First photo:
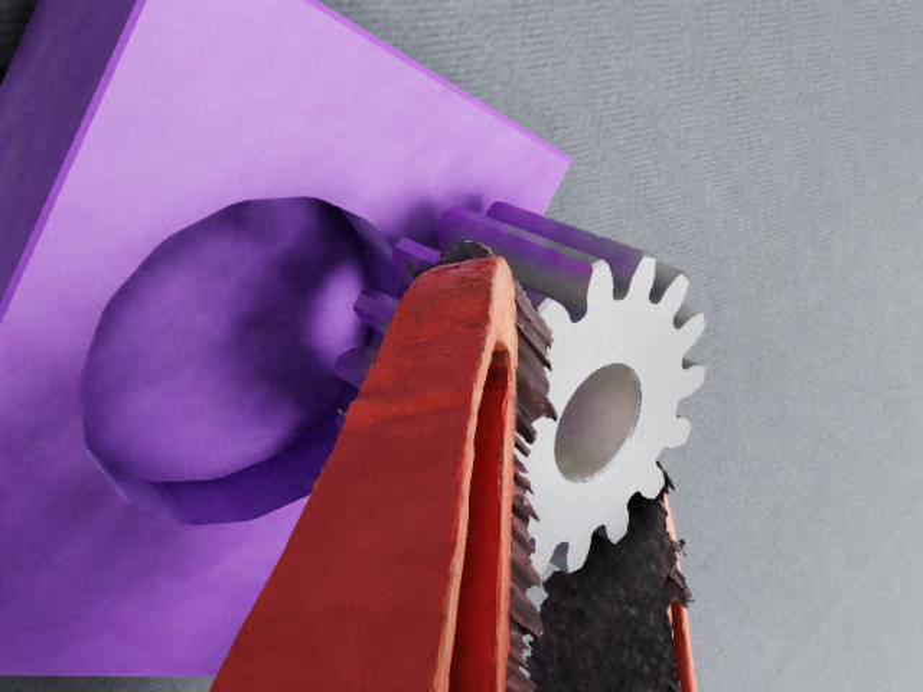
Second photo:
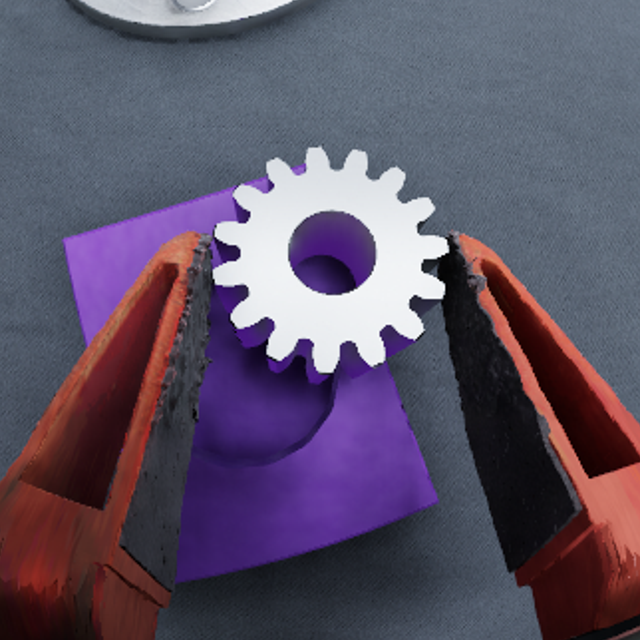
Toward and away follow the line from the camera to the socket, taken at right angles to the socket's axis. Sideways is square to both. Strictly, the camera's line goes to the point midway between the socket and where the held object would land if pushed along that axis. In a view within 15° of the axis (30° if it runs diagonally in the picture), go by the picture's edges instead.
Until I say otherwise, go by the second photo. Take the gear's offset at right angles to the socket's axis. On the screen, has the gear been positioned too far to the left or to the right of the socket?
It has been positioned too far to the right.
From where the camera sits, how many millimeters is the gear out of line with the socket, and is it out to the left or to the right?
18.7 mm, to the right
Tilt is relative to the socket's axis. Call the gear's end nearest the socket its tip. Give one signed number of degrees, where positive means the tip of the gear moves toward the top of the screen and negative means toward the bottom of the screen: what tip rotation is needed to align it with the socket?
7
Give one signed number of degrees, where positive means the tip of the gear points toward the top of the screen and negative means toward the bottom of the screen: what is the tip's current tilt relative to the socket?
-7
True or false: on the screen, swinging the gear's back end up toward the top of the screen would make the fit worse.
True
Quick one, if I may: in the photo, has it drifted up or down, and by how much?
Up, 18.7 mm
